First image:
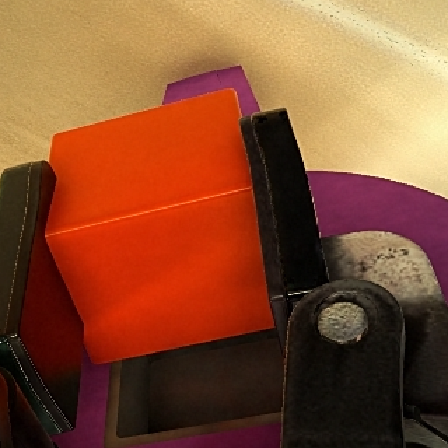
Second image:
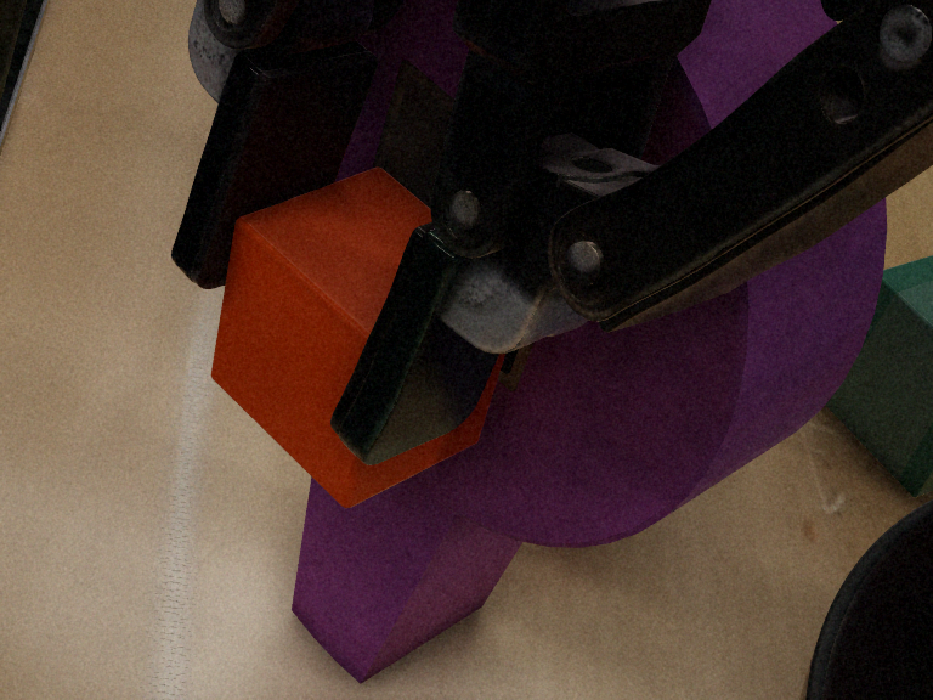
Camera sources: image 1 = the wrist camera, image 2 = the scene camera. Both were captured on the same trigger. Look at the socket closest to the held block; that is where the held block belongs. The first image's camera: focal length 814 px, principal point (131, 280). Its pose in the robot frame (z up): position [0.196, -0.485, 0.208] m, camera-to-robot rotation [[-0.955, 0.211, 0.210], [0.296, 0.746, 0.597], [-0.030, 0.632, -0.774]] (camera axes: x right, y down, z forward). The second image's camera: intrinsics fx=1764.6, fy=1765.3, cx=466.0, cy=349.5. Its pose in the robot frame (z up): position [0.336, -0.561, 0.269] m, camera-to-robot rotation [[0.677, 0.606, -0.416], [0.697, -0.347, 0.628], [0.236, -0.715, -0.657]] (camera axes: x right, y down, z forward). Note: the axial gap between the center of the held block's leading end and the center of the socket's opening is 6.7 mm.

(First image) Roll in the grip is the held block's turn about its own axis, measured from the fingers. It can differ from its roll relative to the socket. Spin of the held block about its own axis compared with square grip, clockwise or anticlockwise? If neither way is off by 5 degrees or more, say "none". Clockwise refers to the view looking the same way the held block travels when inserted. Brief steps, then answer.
Across its leading end, its midline runs from (95, 306) to (275, 266)
Square in the fingers, that would run from (96, 303) to (276, 269)
So it's rolled about 3° anticlockwise
Final answer: none

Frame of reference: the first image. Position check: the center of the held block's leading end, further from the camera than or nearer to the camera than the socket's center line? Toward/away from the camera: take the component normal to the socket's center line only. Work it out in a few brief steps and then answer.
The first image: leading end at (183, 287), socket at (217, 346)
The second image: leading end at (431, 304), socket at (459, 228)
Let g be the gap along the axis, d the offset away from the first image's camera, and s the offset to the right in the first image
s ≈ -2.1 mm
In the first image it looks 11.7 mm out along the axis: 0.73 g + 0.68 d + 0.01 s = 11.7
In the second image it looks 8.8 mm across the axis (down is positive): 0.74 d - 0.67 s = 8.8
Solving: g = 6.7 mm, d = 10.0 mm
Final answer: further

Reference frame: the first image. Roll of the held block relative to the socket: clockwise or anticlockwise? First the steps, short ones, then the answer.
Across its leading end, its midline runs from (95, 306) to (275, 266)
Matched to the socket, that would run from (96, 303) to (276, 269)
So it's rolled about 3° anticlockwise
Final answer: anticlockwise

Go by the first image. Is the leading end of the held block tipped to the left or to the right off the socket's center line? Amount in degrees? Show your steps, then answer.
Leading end at (183, 287)
20 mm back along its center line: (154, 194)
If it were straight, that would be at (152, 195)
The difference has a component of 2.5 px to the right
At about 6.21 px/mm, that's 2.5 / 6.21 = 0.4 mm
Its rear end leans asin(0.4 / 20) = 1° that way, so its leading end points to the left
Final answer: left, 1 degree
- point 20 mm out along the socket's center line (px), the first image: (187, 257)
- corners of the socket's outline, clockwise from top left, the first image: (126, 301), (306, 264), (333, 403), (115, 439)
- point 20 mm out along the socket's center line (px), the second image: (361, 270)
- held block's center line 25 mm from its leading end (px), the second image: (303, 361)
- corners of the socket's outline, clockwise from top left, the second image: (408, 75), (570, 211), (508, 377), (362, 243)
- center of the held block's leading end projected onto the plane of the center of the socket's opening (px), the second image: (462, 290)
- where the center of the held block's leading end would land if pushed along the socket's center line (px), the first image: (193, 314)
